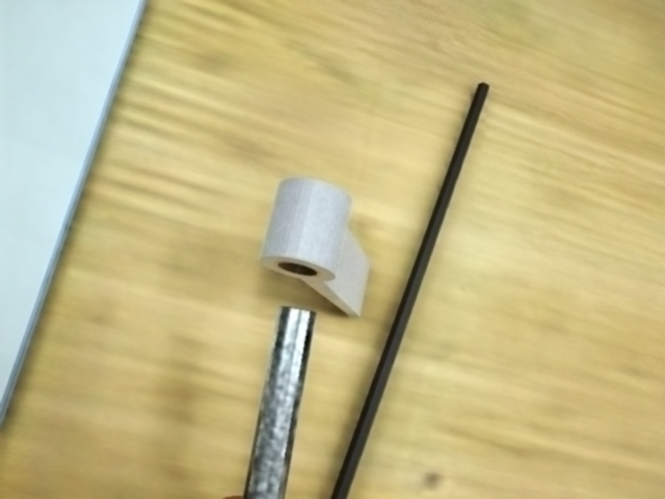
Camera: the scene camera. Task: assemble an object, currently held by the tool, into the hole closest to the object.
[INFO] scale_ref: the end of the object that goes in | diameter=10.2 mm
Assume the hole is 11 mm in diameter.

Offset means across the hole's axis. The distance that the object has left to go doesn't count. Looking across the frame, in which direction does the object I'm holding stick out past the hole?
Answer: To the right.
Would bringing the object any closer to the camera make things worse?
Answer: Yes
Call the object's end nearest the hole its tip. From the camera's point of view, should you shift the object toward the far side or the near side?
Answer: The far side
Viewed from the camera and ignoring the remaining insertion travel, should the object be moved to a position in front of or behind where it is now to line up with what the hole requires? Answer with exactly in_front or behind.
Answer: behind
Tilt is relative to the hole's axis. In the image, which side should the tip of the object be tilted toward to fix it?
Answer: Right
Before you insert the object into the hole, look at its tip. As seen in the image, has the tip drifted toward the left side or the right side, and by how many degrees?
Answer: The left side, 3 degrees
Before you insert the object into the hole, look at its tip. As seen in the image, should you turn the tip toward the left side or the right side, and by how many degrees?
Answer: The right side, 3 degrees
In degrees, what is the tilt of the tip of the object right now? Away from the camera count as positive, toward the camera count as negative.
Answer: -6°
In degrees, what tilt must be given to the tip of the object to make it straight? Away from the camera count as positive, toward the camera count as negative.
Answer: +6°
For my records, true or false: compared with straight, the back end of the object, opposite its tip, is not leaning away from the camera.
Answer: False
